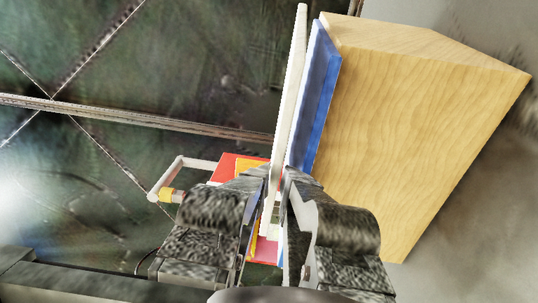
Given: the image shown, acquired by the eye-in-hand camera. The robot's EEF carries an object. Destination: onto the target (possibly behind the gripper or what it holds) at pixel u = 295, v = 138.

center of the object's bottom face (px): (286, 124)
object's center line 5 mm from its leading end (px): (279, 123)
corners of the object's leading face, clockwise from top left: (307, 3), (306, 59), (266, 237), (278, 150)
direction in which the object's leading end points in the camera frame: [0.99, 0.17, 0.00]
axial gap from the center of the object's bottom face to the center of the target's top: 11.5 mm
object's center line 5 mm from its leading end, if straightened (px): (279, 123)
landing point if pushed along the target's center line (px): (302, 126)
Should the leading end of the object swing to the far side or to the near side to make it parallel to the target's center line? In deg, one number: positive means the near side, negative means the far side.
-1
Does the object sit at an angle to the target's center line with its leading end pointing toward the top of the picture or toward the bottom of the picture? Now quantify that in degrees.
down, 1 deg
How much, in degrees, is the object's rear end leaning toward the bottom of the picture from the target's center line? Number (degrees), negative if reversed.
-1
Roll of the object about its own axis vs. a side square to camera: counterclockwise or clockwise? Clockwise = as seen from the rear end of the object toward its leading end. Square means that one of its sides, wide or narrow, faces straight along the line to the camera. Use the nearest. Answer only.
clockwise
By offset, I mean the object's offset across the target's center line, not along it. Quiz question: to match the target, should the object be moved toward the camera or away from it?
Away from it
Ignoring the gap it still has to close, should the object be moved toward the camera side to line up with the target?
No
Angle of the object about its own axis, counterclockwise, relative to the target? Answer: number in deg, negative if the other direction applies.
-7
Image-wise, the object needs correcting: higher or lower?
Lower
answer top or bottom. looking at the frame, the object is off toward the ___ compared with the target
top
